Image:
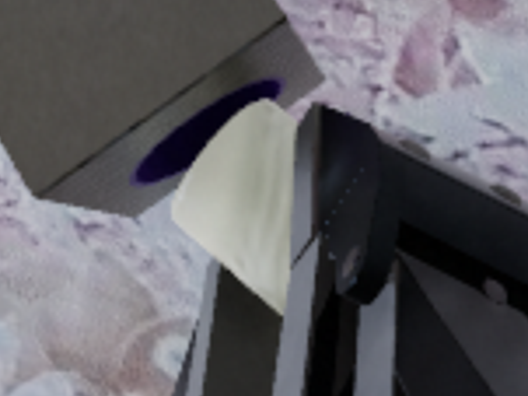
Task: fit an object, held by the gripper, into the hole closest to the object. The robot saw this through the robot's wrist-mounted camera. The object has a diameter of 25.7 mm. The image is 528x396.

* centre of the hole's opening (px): (209, 132)
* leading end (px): (218, 155)
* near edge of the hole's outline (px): (197, 113)
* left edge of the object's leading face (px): (167, 215)
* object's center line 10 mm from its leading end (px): (262, 193)
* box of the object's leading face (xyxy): [166, 95, 266, 215]
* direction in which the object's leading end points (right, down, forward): [-0.77, -0.58, 0.27]
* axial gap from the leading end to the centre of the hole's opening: 3.8 mm
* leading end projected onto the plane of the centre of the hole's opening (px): (205, 137)

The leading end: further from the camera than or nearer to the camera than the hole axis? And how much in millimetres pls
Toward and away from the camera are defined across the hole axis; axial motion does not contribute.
Hard to tell from this view: probably between 1.0 mm nearer and 9.0 mm further. A closer look or another angle would help.

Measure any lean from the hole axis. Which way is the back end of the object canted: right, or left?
It's canted right.
